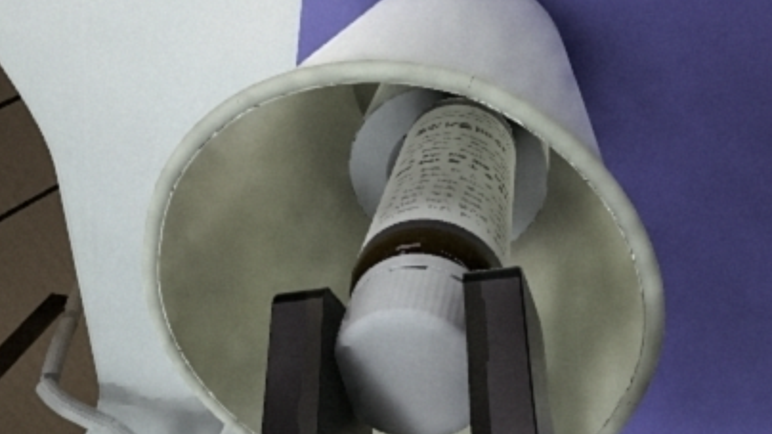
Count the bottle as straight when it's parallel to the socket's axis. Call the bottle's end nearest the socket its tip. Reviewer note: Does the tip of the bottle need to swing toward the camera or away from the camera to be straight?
The tip needs to swing 5° toward the camera.
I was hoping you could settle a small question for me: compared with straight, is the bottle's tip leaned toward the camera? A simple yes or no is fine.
No
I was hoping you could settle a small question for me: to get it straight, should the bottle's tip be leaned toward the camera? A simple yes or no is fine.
Yes
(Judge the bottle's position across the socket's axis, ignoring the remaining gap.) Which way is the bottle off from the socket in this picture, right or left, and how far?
Right, 1.7 mm
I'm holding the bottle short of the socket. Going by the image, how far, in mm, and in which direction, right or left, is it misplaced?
1.7 mm, right
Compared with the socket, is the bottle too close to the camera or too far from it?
Too close
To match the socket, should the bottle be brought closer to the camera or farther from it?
Farther
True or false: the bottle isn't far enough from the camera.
True
